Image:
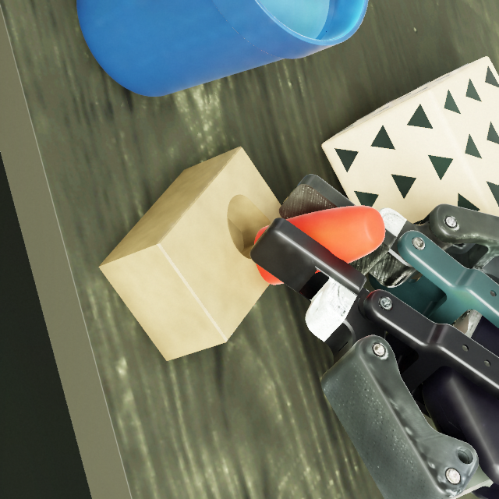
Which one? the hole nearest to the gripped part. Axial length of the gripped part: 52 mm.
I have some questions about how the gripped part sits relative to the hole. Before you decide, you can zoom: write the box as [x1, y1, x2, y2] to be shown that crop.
[220, 170, 470, 420]
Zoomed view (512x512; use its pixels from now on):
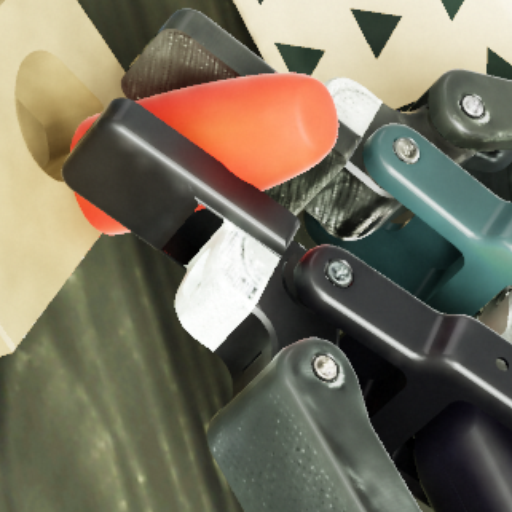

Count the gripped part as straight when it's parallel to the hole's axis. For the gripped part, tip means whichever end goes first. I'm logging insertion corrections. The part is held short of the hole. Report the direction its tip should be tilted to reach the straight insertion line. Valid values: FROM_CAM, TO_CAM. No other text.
TO_CAM

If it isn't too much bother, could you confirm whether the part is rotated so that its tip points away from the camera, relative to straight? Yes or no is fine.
Yes

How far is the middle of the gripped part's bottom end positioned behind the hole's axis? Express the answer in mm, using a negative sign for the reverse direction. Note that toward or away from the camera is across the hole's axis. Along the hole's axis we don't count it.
5.9

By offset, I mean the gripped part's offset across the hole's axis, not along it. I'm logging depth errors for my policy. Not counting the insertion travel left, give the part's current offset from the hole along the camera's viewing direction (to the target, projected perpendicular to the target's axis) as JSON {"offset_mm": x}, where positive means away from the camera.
{"offset_mm": 5.9}

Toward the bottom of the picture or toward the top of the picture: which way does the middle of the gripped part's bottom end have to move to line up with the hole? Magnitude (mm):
up, 12.6 mm

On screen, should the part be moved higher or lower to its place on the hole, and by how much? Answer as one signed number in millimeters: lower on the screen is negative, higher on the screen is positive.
+12.6 mm

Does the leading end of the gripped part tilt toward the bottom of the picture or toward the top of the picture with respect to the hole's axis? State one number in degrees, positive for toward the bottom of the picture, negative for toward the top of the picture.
-2

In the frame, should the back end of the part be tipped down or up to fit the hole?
up
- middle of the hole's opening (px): (59, 116)
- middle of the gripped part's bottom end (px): (110, 176)
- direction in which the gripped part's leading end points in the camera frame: [-0.68, 0.20, 0.71]
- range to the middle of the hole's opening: 59.8 cm
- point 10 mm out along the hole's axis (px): (102, 100)
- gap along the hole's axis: 1.1 mm
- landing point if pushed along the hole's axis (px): (105, 177)
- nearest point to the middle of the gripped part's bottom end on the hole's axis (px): (64, 114)
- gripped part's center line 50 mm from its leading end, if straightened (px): (332, 97)
